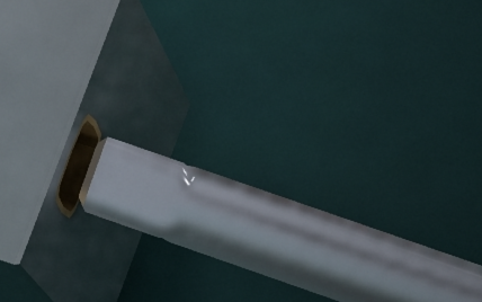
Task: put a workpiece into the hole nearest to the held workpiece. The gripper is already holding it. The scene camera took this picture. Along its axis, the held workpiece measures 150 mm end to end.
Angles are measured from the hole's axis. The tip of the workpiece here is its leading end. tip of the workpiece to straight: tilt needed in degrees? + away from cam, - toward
+11°
